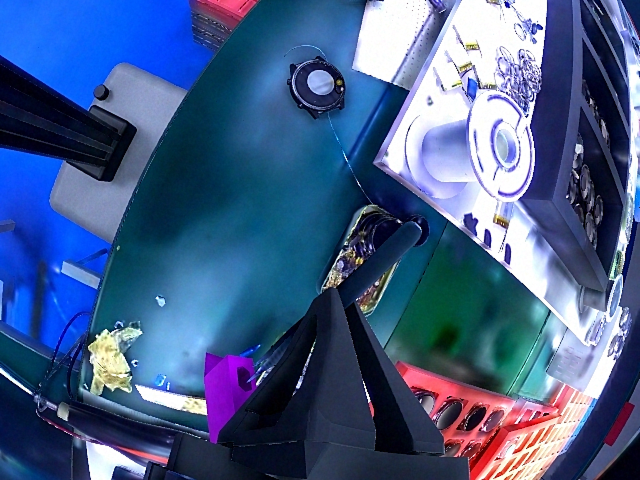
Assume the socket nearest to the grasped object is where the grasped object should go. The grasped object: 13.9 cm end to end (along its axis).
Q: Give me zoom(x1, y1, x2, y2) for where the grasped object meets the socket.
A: zoom(210, 310, 310, 410)
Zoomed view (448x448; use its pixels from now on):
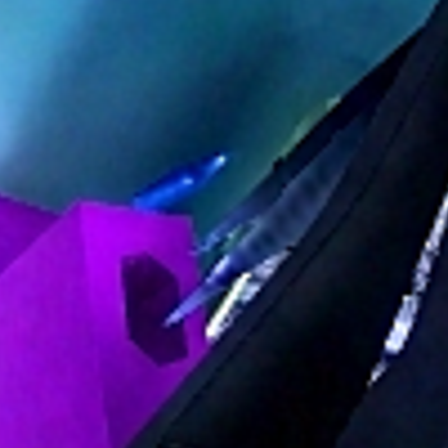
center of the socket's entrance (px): [153, 308]
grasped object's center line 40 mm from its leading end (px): [321, 172]
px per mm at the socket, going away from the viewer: 5.3
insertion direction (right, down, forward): [-0.62, 0.66, 0.42]
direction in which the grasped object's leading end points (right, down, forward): [-0.60, 0.66, 0.45]
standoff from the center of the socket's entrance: 6 mm
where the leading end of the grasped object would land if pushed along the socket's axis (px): [161, 302]

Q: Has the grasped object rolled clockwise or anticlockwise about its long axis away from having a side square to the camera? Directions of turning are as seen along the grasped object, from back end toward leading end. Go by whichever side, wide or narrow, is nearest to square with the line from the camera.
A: anticlockwise
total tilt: 2°
